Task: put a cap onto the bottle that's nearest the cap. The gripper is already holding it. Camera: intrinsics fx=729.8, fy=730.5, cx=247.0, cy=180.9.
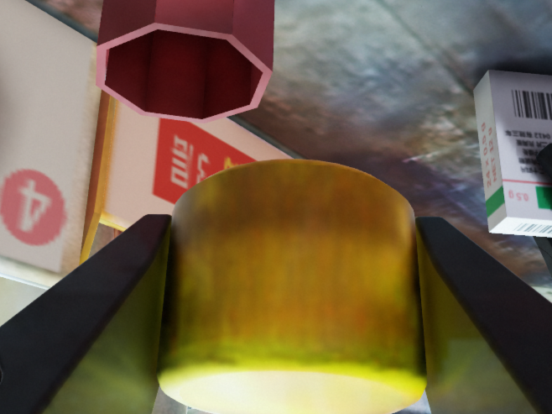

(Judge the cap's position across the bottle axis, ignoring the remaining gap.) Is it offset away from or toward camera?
Toward
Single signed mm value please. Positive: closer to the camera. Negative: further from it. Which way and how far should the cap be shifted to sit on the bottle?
-1
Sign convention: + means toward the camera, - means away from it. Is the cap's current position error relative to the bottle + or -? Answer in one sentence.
The error is +.
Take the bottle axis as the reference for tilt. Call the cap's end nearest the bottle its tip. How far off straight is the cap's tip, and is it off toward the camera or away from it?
4°, away from the camera
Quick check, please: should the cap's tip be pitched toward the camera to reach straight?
Yes
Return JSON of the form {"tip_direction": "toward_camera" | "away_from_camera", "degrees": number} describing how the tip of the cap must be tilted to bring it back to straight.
{"tip_direction": "toward_camera", "degrees": 4}
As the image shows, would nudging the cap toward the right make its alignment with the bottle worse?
Yes
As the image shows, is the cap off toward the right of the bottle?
Yes
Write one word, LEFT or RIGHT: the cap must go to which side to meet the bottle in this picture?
LEFT
